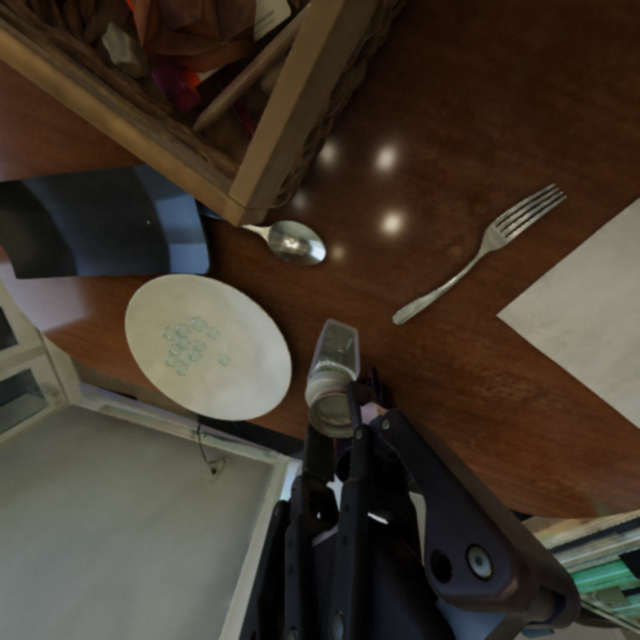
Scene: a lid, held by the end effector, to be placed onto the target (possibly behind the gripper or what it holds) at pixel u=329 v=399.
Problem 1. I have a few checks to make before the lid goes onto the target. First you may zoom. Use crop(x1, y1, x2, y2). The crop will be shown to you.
crop(270, 330, 410, 470)
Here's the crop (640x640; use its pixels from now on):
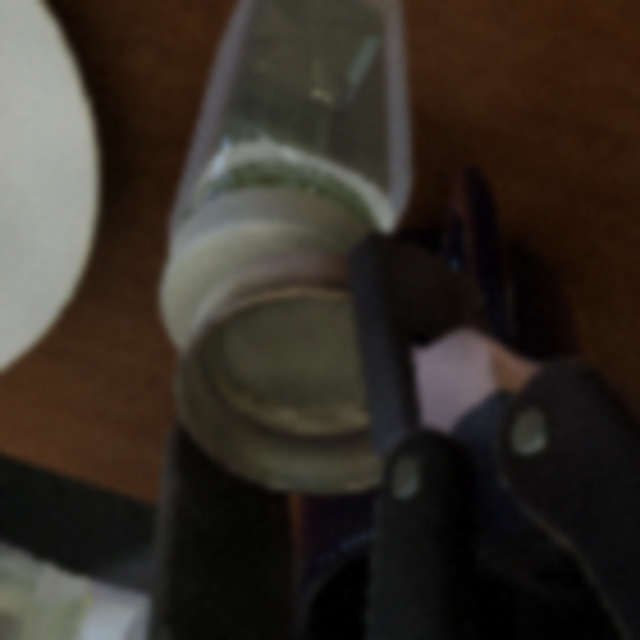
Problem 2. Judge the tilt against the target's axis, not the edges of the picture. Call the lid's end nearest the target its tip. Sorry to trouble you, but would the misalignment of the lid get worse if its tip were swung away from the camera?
Yes
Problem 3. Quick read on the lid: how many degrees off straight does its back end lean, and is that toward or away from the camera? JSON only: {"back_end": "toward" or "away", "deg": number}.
{"back_end": "toward", "deg": 2.3}
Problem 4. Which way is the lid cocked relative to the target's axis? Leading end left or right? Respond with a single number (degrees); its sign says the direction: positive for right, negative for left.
-3.3
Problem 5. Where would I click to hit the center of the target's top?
(272, 317)
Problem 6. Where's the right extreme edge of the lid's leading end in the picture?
(434, 356)
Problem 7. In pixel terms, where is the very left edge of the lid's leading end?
(191, 332)
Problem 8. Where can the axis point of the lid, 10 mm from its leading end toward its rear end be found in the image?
(312, 392)
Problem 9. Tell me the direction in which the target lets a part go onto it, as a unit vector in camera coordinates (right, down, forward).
[0.13, -0.42, 0.90]
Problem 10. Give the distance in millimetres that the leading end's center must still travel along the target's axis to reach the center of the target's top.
6.3 mm
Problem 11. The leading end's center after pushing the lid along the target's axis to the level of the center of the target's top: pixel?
(314, 316)
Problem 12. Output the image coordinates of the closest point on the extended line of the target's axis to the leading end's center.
(268, 345)
